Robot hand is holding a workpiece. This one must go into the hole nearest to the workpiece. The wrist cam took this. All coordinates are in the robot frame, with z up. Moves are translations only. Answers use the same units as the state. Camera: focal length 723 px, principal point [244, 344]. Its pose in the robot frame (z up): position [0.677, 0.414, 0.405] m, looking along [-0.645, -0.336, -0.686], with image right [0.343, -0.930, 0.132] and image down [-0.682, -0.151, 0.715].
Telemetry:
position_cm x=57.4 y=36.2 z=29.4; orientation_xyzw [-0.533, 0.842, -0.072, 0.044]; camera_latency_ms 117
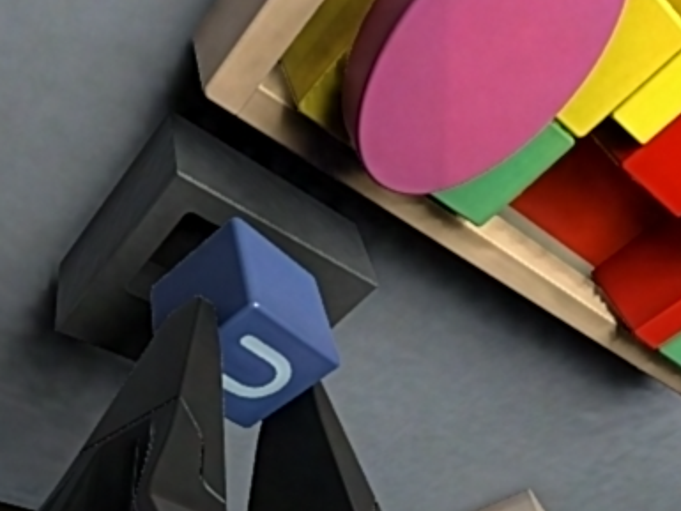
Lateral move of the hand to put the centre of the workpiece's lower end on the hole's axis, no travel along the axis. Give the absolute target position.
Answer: x=56.4 y=36.5 z=29.4
